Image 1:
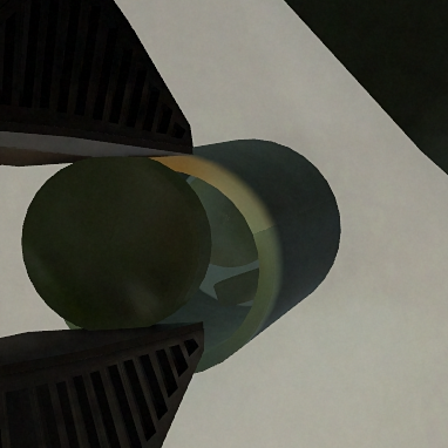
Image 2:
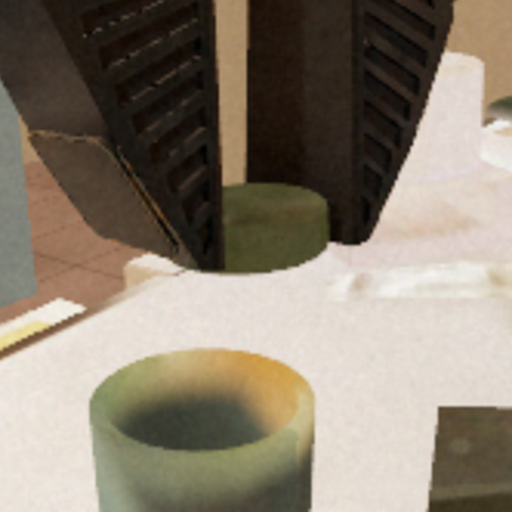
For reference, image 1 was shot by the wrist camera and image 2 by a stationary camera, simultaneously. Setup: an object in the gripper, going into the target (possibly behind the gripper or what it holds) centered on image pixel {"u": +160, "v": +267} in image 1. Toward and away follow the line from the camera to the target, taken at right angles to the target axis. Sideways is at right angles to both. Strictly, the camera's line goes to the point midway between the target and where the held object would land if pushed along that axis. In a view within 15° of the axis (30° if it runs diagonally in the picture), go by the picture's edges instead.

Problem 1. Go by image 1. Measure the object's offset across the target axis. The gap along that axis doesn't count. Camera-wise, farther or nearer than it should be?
Nearer
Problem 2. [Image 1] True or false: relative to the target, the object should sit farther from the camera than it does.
True
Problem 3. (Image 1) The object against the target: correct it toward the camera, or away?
away
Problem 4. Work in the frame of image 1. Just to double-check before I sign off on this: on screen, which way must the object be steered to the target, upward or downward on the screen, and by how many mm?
Downward, 6 mm
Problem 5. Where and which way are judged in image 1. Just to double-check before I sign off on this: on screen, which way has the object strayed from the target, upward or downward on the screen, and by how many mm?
Upward, 6 mm
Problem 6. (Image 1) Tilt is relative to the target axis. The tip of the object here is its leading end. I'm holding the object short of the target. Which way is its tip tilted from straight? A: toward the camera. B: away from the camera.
A
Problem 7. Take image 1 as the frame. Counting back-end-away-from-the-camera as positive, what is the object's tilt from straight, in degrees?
2 degrees
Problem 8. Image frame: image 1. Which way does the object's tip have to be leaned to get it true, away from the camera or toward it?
Away
